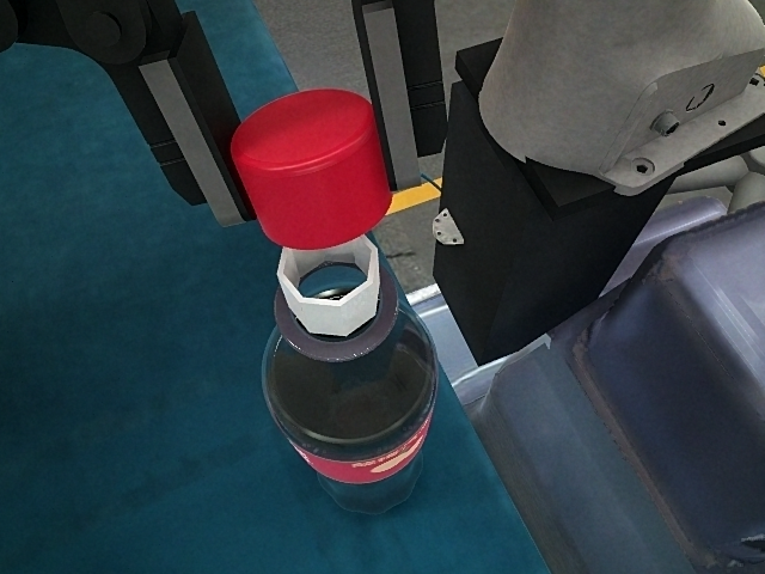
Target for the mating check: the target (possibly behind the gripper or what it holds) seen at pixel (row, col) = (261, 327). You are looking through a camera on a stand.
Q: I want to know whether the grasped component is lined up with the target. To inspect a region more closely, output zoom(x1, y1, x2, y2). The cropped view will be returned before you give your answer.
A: zoom(220, 80, 520, 380)
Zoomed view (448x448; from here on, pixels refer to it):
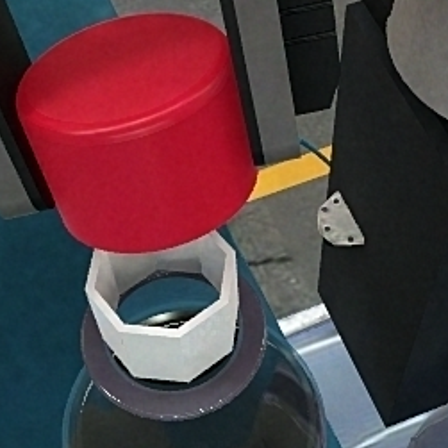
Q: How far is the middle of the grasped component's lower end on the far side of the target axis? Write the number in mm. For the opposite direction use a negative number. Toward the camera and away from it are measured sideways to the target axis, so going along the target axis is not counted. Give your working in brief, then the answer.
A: Bottom at (158, 184), target at (160, 270)
Gap along the axis ≈ 15.7 mm
Pushed straight on, it lands at (169, 240)
Its miss has a component of 28.0 px away from the camera
Scale that way ≈ 5.22 px/mm
Offset = 28.0 / 5.22 = 5.4 mm
So: 5.4
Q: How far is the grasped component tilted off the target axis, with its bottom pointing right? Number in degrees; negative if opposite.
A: 6
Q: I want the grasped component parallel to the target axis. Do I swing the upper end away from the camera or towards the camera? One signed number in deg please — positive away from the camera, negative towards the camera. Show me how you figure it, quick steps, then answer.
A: Bottom at (158, 184)
20 mm back along its center line: (121, 66)
If it were straight, that would be at (141, 92)
The difference has a component of 35.0 px away from the camera
At about 5.77 px/mm, that's 35.0 / 5.77 = 6.1 mm
Its upper end leans asin(6.1 / 20) = 18° that way, so its bottom points towards the camera
So: -18
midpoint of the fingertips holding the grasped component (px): (140, 117)
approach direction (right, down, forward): [0.03, 0.47, 0.88]
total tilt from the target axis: 19°
